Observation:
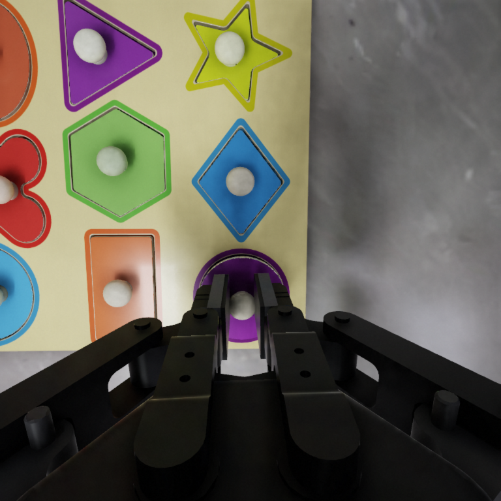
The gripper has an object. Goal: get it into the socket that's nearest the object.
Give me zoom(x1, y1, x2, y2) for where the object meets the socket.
zoom(150, 240, 300, 390)
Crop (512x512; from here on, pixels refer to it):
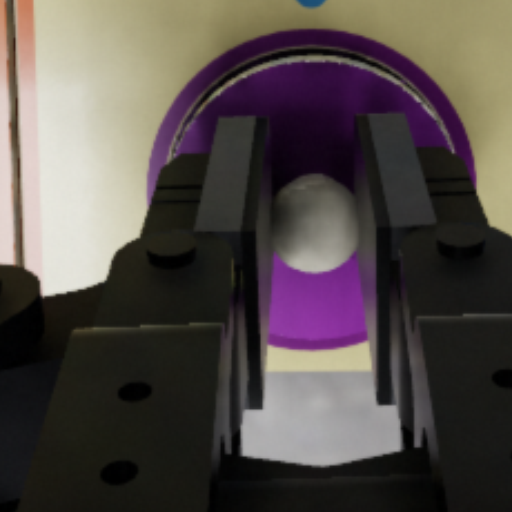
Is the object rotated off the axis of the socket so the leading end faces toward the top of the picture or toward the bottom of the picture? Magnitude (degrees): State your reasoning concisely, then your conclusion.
Leading end at (314, 196)
10 mm back along its center line: (314, 221)
If it were straight, that would be at (314, 215)
The difference has a component of 6.5 px toward the bottom of the picture
At about 7.1 px/mm, that's 6.5 / 7.1 = 0.9 mm
Its tail end leans asin(0.9 / 10) = 5° that way, so its leading end points toward the top of the picture
=> up, 5 degrees
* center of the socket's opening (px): (312, 192)
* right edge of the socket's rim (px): (458, 191)
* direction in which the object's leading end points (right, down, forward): [-0.02, -0.22, 0.98]
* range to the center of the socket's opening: 17.3 cm
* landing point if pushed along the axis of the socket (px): (314, 190)
